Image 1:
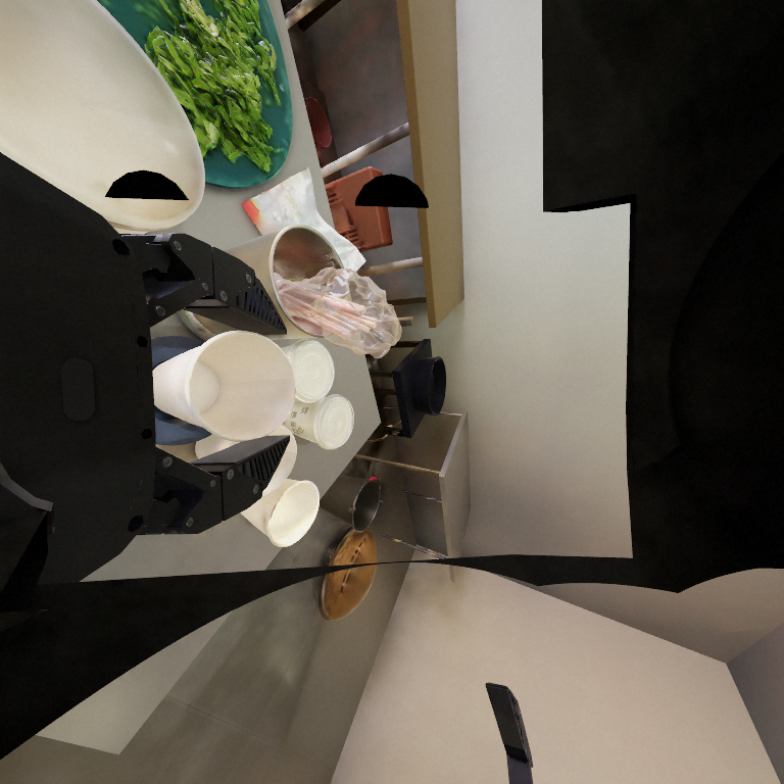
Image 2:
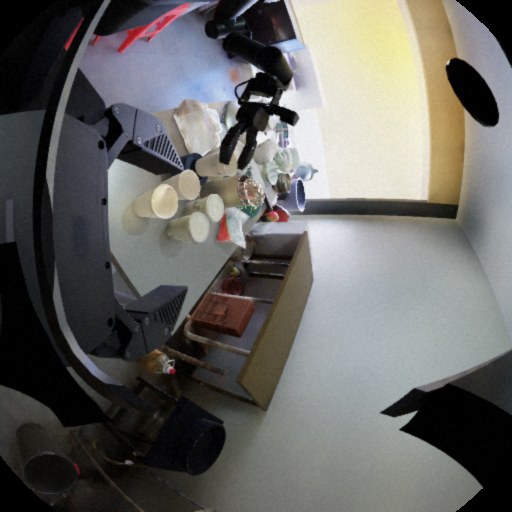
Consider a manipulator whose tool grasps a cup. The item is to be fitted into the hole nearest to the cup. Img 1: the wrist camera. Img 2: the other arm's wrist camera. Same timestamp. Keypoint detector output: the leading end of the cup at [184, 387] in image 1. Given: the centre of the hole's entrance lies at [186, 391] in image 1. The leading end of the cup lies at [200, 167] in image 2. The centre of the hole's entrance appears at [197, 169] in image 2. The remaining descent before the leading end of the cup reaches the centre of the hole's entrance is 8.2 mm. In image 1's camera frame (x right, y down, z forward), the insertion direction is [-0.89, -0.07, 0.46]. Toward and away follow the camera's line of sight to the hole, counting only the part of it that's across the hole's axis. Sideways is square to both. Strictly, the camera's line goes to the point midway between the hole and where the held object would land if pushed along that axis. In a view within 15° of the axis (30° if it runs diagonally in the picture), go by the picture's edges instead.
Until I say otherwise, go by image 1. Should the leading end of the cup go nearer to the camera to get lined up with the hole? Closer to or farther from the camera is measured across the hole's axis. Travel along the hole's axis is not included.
no
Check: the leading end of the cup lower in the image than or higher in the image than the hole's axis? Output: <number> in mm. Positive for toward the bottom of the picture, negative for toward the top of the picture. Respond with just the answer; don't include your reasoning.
-3
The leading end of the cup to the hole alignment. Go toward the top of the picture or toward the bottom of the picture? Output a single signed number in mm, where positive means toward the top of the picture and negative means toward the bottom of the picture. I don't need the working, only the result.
-3
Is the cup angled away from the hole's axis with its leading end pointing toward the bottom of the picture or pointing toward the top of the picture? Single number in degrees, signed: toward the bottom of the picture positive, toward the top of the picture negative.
4
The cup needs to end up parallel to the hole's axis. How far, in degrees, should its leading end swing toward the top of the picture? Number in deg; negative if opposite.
4
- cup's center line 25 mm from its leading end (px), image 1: [199, 387]
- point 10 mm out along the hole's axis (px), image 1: [191, 391]
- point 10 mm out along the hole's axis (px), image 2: [200, 168]
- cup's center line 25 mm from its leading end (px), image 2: [207, 166]
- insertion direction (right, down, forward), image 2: [-0.89, -0.04, 0.45]
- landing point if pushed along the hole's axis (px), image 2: [198, 168]
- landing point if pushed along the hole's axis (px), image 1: [180, 386]
